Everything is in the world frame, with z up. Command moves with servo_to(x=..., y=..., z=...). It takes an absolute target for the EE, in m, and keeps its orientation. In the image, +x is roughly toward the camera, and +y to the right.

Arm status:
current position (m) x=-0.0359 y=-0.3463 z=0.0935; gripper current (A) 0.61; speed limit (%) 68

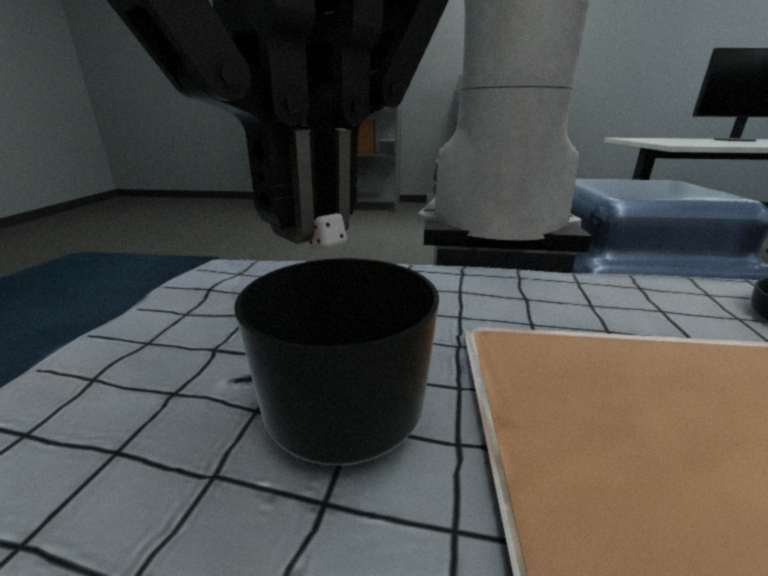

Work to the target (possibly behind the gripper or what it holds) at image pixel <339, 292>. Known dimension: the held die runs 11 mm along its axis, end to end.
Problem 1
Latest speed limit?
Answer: 68%

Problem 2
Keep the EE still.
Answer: servo_to(x=-0.0359, y=-0.3463, z=0.0935)
